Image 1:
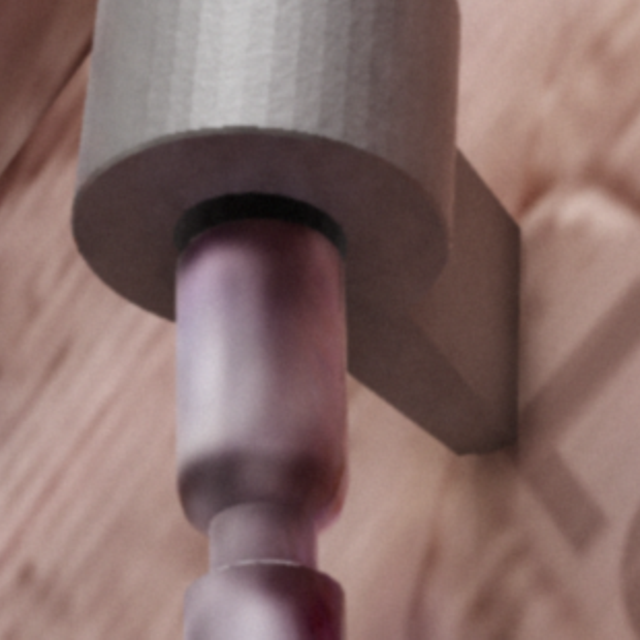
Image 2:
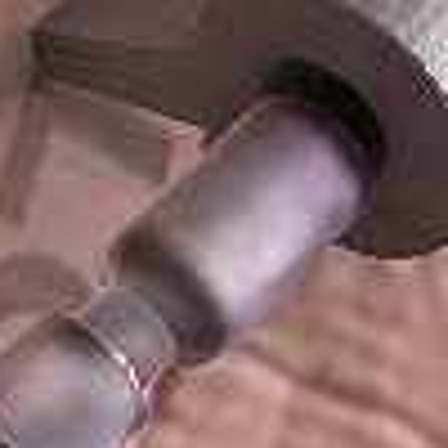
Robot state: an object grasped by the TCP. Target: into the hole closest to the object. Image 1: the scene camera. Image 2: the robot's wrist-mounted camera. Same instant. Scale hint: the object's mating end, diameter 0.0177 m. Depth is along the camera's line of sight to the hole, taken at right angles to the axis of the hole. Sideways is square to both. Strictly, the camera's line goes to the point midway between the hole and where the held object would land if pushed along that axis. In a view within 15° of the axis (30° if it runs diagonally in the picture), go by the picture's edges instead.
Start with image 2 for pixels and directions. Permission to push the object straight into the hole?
Not yet. Tilt the object's back end 4.8° to the near side, pivoting on its leading end. Move the object 1.8 mm toward the top of the picture. Then push it straight in.
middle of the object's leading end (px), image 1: (259, 260)
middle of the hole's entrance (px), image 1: (260, 241)
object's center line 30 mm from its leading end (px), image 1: (262, 512)
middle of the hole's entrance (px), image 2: (321, 124)
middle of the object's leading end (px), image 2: (315, 151)
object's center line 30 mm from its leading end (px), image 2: (149, 311)
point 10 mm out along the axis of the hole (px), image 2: (271, 172)
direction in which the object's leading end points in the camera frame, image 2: [0.70, -0.57, 0.44]
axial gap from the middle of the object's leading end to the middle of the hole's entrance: 3.5 mm
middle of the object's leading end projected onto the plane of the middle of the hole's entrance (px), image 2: (332, 134)
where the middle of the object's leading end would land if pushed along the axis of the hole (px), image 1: (262, 232)
